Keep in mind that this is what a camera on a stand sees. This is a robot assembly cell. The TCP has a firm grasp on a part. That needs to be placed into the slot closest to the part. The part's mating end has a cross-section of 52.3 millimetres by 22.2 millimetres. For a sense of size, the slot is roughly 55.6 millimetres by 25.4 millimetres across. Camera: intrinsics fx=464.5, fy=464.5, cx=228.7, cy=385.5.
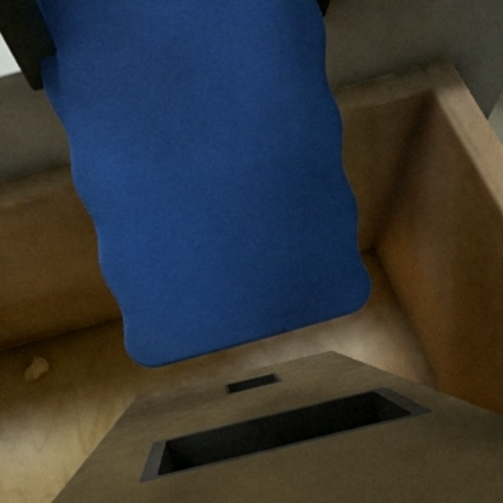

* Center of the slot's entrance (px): (276, 428)
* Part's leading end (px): (249, 338)
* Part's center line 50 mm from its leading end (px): (189, 97)
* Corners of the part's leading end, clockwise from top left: (147, 359), (332, 308), (369, 312), (142, 375)
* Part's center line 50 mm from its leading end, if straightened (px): (194, 100)
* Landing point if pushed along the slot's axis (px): (270, 430)
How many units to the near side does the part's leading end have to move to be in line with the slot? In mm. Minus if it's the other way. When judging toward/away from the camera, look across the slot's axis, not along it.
0
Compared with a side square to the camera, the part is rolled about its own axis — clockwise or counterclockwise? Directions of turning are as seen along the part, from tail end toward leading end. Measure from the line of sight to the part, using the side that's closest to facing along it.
Counterclockwise
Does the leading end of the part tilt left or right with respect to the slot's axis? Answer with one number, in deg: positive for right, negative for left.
1.0
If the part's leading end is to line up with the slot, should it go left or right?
Right
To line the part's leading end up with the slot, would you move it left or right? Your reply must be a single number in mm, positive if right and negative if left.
1
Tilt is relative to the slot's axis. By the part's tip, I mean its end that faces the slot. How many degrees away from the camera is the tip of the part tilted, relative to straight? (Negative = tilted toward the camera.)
2.6°
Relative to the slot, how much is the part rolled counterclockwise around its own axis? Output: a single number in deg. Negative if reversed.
4.5
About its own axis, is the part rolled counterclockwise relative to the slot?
Yes
